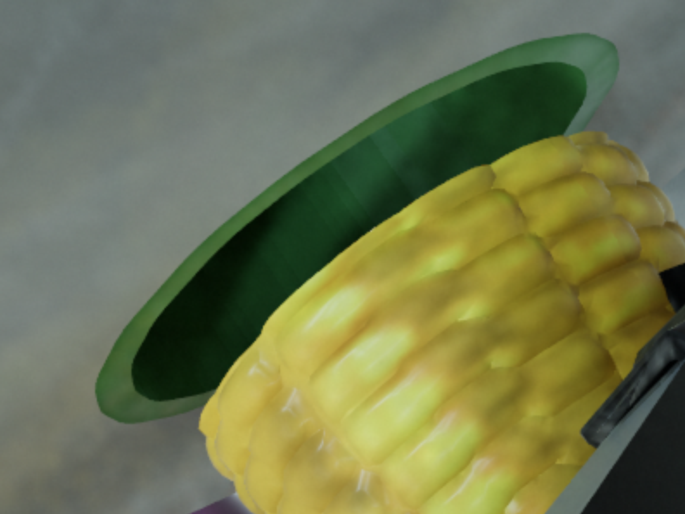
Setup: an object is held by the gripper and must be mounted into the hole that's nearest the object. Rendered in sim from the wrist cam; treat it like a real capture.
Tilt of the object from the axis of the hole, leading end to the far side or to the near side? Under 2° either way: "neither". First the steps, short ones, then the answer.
Leading end at (415, 302)
10 mm back along its center line: (489, 406)
If it were straight, that would be at (490, 408)
The difference has a component of 1.3 px to the near side
At about 1.6 px/mm, that's 1.3 / 1.6 = 0.8 mm
Its rear end leans asin(0.8 / 10) = 5° that way, so its leading end points to the far side
Answer: far side
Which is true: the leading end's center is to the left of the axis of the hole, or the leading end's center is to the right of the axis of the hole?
right
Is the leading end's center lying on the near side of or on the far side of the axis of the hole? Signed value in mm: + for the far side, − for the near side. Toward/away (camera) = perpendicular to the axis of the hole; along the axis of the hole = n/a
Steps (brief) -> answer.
Leading end at (415, 302), hole at (361, 241)
Gap along the axis ≈ 5.4 mm
Pushed straight in, it lands at (376, 247)
Its miss has a component of 13.3 px to the far side
Scale that way ≈ 3.19 px/mm
Offset = 13.3 / 3.19 = 4.2 mm
Answer: 4.2
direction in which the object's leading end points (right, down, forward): [-0.56, -0.76, 0.33]
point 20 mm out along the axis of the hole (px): (515, 459)
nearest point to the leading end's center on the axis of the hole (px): (402, 298)
